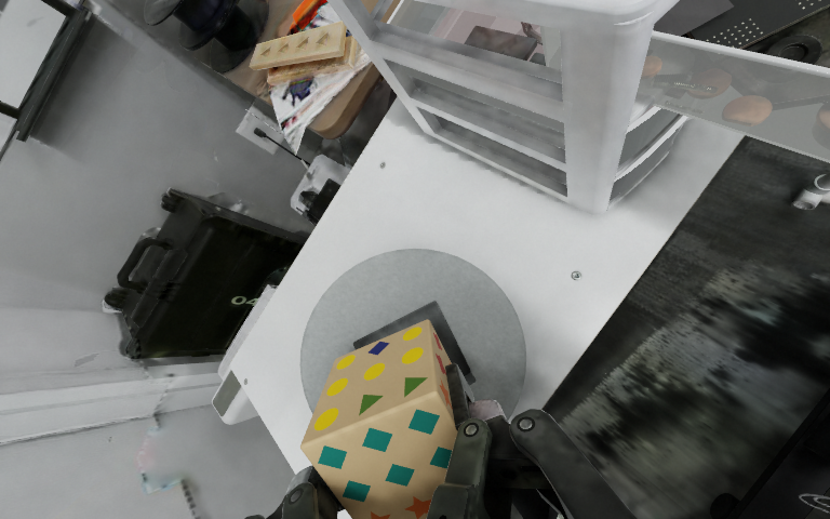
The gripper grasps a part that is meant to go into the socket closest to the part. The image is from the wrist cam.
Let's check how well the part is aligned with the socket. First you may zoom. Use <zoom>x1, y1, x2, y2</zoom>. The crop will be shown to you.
<zoom>280, 250, 530, 500</zoom>
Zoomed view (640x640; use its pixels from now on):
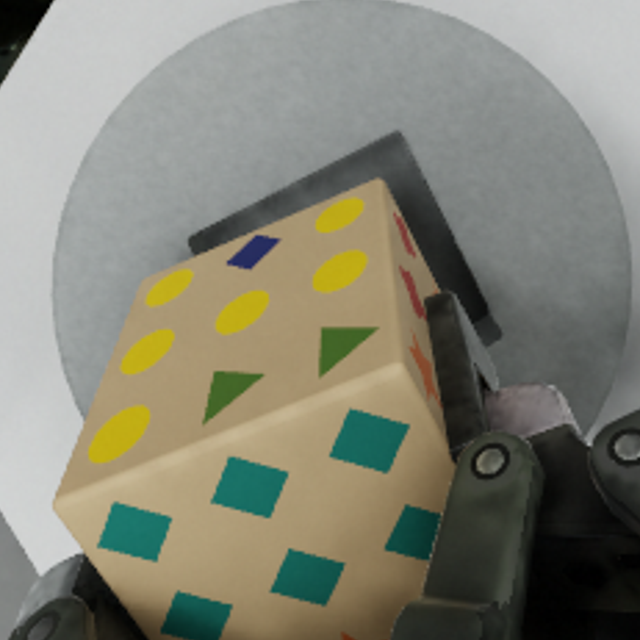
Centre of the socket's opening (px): (346, 288)
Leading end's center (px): (317, 330)
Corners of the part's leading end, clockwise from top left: (139, 277), (381, 173), (487, 381), (260, 469)
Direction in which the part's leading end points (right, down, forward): [-0.01, -0.28, 0.96]
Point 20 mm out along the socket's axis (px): (350, 319)
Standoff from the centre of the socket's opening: 25.8 mm
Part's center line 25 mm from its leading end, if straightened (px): (318, 384)
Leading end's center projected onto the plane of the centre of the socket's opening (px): (316, 289)
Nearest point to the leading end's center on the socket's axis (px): (352, 329)
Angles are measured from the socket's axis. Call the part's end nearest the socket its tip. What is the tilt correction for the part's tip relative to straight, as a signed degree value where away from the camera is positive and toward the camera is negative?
+14.7°
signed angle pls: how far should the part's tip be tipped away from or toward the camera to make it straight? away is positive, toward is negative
+14.7°
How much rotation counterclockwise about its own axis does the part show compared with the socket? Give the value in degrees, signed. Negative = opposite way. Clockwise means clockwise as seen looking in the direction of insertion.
-1.2
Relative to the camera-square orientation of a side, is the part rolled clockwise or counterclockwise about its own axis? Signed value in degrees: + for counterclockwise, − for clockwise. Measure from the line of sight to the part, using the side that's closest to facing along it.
27.9
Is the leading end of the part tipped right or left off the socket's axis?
Right
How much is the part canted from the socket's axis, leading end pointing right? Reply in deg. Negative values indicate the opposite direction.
3.1
